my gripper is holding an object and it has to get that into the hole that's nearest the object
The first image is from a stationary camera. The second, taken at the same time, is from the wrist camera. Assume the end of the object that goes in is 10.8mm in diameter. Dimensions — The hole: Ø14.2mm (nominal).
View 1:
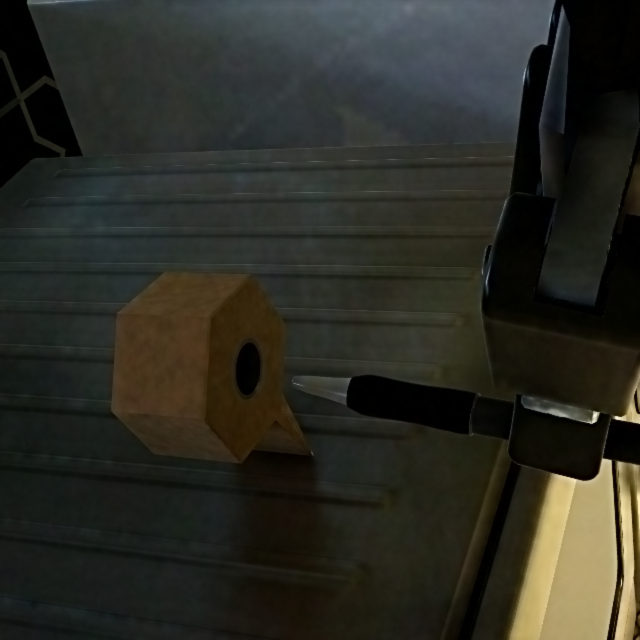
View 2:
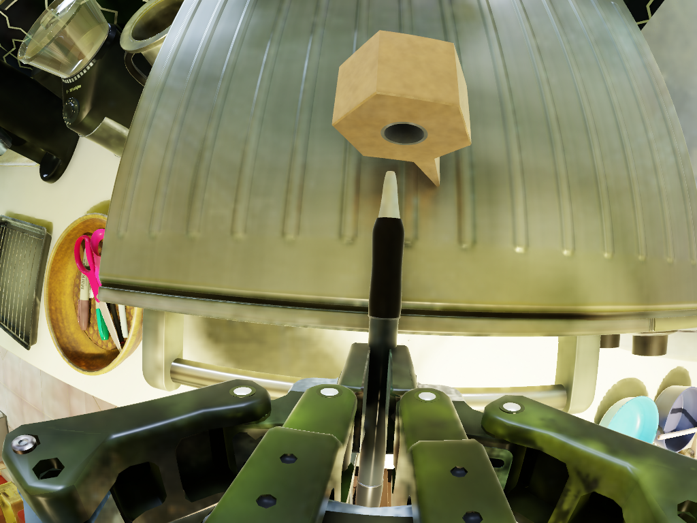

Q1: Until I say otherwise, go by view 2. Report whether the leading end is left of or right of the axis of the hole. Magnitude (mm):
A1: Left, 4 mm
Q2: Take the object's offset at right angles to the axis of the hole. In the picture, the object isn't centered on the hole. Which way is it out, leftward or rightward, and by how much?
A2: Leftward, 4 mm
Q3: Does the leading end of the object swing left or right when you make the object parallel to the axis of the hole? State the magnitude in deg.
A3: Right, 1°
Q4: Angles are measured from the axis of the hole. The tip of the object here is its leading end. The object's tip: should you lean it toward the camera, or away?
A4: away
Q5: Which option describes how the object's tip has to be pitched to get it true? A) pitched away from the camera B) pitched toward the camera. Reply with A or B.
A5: A
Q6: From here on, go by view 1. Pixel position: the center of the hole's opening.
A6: x=248, y=368
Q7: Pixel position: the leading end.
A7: x=293, y=381
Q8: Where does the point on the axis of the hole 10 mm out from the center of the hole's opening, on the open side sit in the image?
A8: x=281, y=371
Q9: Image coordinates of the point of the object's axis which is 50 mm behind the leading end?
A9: x=481, y=415
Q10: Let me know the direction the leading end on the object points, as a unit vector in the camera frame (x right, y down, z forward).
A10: [-0.94, -0.15, 0.30]
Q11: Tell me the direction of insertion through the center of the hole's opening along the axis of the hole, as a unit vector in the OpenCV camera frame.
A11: [-0.91, -0.04, 0.41]
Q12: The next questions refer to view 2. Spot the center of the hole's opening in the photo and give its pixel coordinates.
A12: x=404, y=134
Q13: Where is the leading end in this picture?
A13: x=390, y=171
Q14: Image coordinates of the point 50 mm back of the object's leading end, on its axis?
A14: x=383, y=320
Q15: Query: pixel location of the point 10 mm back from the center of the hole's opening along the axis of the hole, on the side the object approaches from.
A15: x=403, y=159
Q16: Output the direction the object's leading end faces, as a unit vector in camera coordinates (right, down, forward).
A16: [0.05, -1.00, -0.02]
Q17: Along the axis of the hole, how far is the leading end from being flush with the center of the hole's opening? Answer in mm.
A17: 15 mm
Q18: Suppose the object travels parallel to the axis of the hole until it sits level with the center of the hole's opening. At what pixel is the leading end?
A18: x=392, y=133
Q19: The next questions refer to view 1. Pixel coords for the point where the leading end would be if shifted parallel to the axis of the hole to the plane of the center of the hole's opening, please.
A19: x=241, y=377
